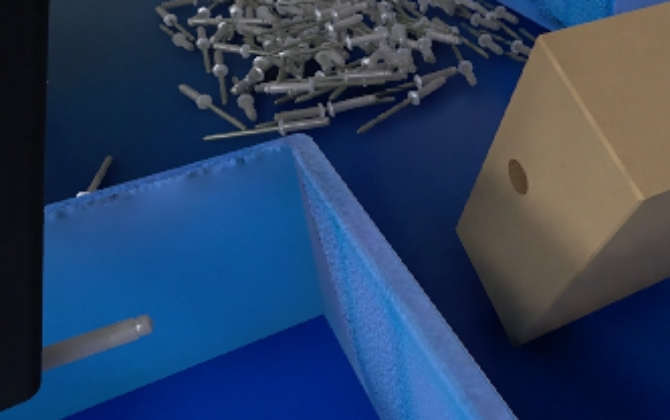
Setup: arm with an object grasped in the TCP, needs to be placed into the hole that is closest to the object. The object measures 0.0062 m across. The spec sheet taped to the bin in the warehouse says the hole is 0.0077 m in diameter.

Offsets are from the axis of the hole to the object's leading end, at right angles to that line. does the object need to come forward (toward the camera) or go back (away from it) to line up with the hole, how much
back, 6.4 mm

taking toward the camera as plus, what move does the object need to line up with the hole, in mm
-6.4 mm

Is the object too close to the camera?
Yes.

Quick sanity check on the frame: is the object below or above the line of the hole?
Below

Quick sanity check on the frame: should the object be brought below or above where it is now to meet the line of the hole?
Above
